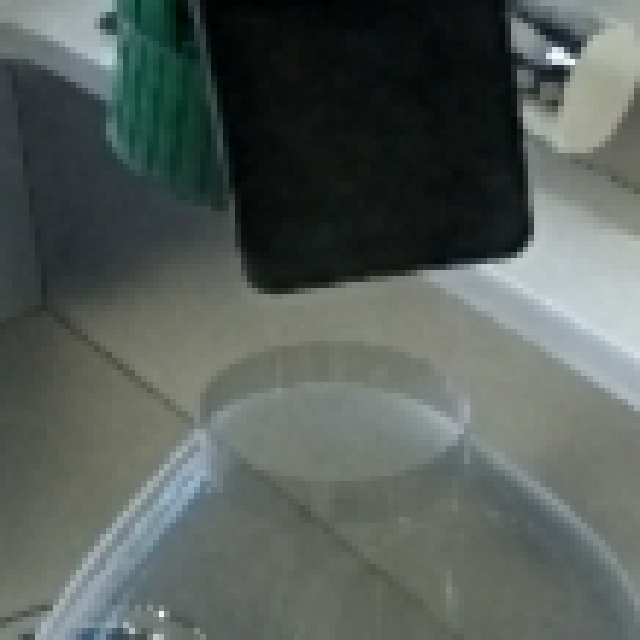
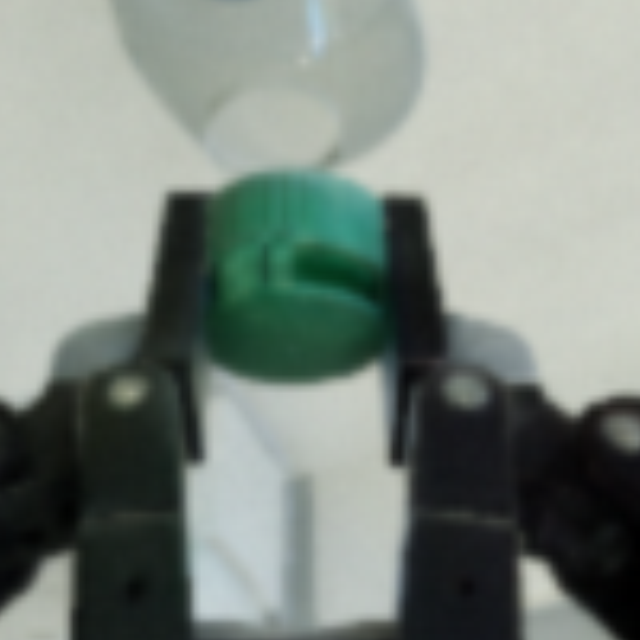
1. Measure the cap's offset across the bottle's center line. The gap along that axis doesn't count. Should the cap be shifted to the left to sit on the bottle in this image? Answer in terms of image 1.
No

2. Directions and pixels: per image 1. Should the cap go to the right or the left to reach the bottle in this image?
The right

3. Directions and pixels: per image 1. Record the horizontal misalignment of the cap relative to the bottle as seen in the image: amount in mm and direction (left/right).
2.4 mm left

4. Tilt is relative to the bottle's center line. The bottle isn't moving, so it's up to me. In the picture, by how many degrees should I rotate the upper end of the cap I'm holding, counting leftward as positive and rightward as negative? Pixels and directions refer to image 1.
10.6°

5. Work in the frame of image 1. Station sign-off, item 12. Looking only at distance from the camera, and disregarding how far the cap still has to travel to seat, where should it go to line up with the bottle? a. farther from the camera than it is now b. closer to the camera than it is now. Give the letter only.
b

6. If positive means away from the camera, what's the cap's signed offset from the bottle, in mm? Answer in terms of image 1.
+2.9 mm
